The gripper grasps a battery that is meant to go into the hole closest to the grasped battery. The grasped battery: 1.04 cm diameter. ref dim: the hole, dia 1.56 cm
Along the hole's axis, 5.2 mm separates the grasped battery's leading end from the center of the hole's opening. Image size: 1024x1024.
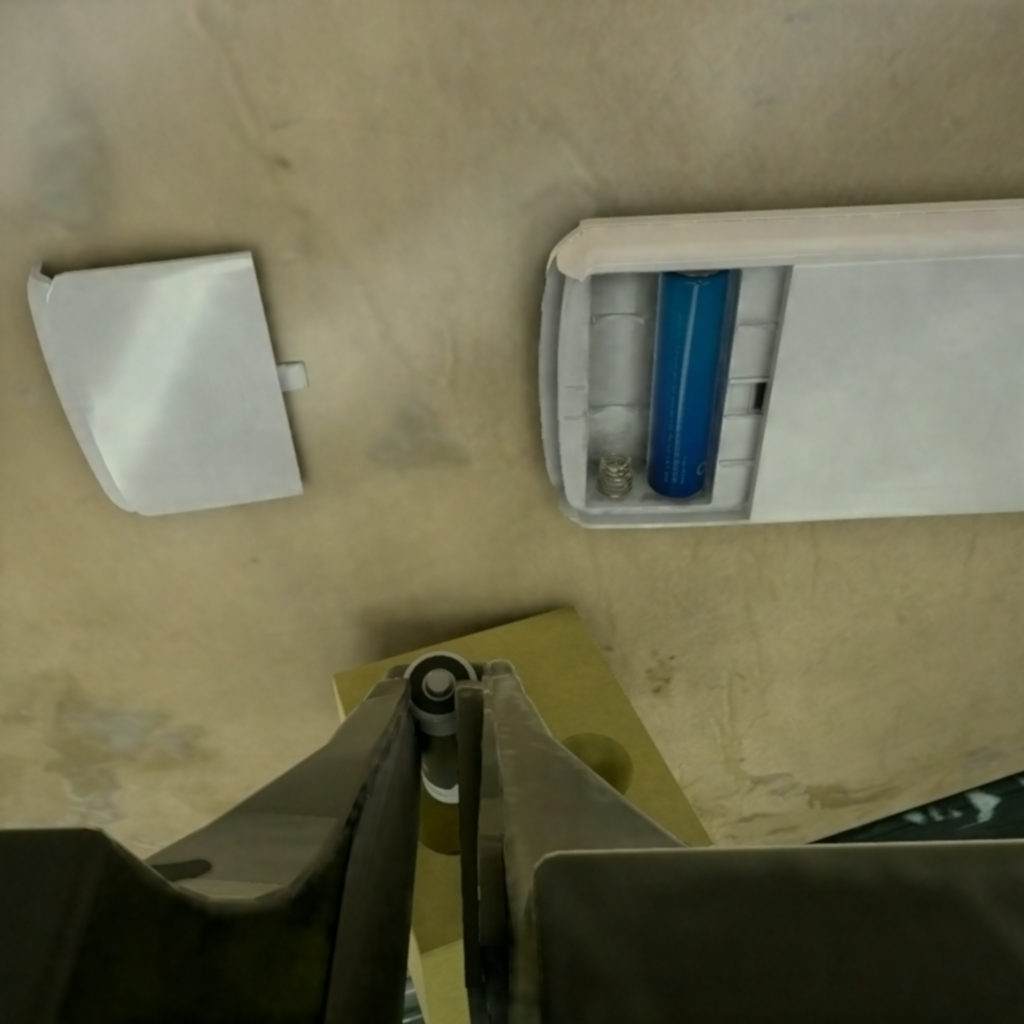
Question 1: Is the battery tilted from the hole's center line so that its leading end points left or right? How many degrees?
right, 1 degree
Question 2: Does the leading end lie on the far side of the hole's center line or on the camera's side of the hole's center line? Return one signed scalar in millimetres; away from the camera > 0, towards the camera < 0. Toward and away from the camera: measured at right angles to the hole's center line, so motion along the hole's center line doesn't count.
4.6
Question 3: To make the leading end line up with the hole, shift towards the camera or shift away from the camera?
towards
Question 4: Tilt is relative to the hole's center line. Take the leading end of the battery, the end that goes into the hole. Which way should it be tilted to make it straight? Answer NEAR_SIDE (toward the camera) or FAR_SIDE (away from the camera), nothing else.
NEAR_SIDE
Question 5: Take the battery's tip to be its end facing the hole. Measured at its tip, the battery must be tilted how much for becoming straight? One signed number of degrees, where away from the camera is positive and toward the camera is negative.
-17°
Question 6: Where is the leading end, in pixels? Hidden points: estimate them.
(453, 774)
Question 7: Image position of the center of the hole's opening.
(455, 814)
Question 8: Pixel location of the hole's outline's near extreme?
(457, 855)
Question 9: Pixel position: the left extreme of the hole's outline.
(410, 818)
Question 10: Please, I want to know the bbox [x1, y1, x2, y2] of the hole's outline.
[410, 775, 499, 855]
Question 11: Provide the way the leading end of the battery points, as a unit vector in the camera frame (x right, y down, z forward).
[-0.01, 0.52, 0.85]
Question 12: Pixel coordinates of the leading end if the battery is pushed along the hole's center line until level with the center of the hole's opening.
(454, 790)
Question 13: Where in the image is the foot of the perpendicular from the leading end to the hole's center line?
(453, 797)
